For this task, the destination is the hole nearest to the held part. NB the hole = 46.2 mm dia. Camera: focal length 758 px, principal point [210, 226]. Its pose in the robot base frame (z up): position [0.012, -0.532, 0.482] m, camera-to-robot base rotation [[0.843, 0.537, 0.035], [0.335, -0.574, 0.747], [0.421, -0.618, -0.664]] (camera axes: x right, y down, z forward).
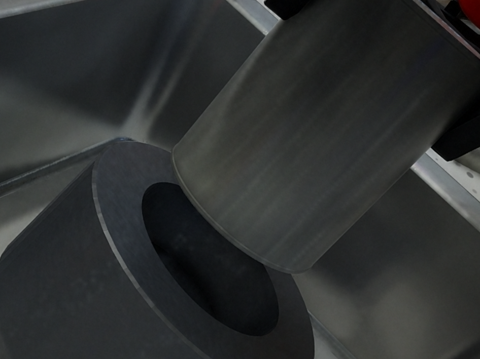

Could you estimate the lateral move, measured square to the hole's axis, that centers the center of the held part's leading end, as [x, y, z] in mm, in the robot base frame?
[3.9, -3.2, -0.1]
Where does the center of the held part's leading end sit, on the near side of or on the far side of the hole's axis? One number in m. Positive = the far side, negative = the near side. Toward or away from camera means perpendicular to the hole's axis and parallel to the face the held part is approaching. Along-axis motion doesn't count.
+0.002
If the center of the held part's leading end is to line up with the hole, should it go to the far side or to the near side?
Near side
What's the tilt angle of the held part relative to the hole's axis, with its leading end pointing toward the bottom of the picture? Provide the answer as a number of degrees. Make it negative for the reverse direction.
+7
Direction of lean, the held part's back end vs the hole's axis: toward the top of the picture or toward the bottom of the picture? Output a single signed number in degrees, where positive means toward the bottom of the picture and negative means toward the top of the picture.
-7
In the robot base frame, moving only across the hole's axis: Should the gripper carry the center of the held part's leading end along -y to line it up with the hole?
Yes
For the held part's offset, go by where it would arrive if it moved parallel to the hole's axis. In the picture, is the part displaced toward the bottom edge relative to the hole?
No
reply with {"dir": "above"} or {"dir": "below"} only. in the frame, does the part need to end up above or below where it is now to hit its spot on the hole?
{"dir": "below"}
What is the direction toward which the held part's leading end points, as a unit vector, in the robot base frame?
[-0.13, -0.30, -0.94]
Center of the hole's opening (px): [213, 255]
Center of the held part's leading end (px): [242, 206]
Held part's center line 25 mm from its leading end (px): [312, 130]
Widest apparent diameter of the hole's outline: 189 px
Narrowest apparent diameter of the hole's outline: 81 px
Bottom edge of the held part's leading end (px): [309, 269]
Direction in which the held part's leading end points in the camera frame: [-0.61, 0.69, 0.39]
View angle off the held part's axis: 69°
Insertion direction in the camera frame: [-0.69, 0.60, 0.40]
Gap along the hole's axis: 0.013 m
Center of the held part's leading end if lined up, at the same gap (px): [252, 223]
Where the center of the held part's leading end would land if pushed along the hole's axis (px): [204, 239]
